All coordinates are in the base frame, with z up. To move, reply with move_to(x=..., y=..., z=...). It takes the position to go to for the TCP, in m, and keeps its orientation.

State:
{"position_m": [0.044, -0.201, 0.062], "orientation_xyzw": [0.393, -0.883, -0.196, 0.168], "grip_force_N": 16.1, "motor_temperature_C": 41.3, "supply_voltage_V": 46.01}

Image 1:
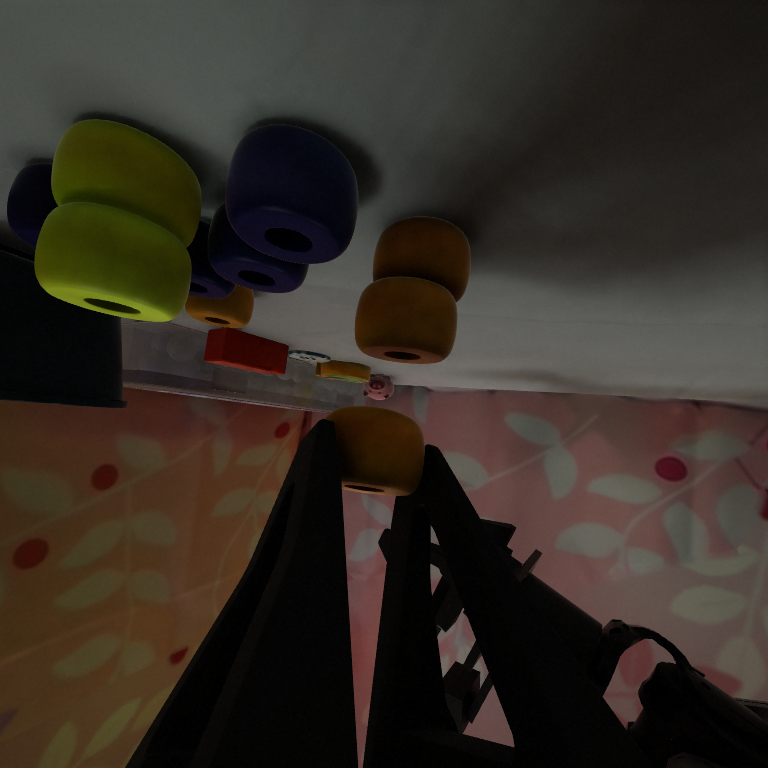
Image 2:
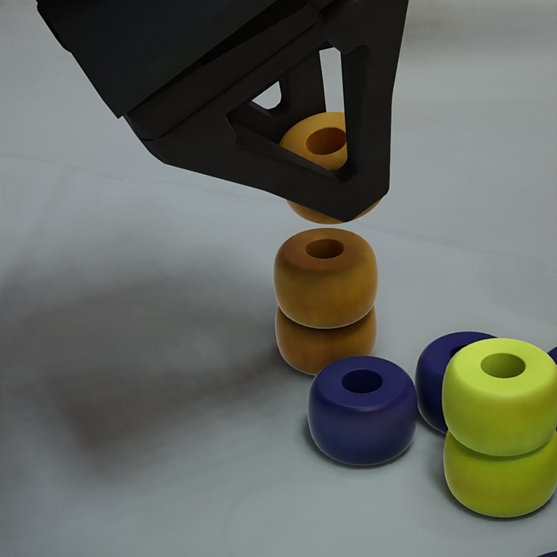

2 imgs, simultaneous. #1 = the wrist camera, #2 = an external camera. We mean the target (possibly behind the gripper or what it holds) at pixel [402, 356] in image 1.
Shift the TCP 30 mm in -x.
move_to(x=0.014, y=-0.201, z=0.062)
